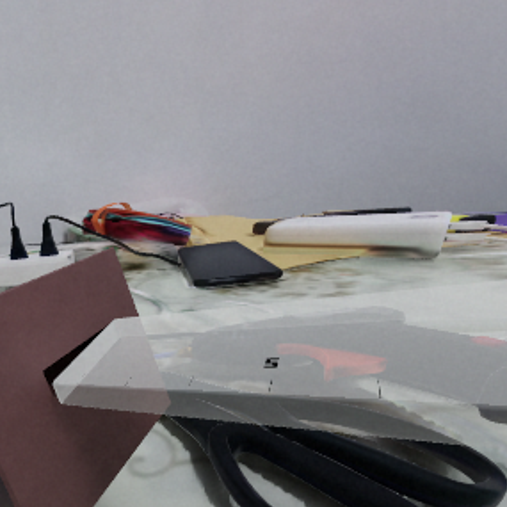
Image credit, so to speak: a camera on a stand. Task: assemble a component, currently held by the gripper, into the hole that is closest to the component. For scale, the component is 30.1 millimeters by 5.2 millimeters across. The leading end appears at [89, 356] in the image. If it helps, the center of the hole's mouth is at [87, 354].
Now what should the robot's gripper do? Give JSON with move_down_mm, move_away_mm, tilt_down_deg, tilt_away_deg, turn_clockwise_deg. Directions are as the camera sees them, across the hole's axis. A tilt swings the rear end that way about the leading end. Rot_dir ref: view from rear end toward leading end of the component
{"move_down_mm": -0.7, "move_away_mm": 1.7, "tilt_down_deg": -8, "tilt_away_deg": -4, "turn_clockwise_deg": 7}
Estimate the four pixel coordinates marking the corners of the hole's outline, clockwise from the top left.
[42, 371], [114, 320], [122, 341], [53, 397]
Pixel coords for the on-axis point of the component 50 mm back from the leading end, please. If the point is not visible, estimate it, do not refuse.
[415, 351]
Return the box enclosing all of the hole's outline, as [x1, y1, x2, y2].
[42, 320, 122, 397]
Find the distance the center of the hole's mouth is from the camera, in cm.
8.3 cm
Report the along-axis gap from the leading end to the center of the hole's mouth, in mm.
1.7 mm
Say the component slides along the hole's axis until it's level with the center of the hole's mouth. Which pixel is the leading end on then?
[83, 357]
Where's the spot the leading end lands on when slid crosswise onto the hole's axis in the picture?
[93, 353]
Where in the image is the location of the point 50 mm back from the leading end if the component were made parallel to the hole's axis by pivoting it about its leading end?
[410, 300]
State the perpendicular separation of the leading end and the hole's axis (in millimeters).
1.9 mm
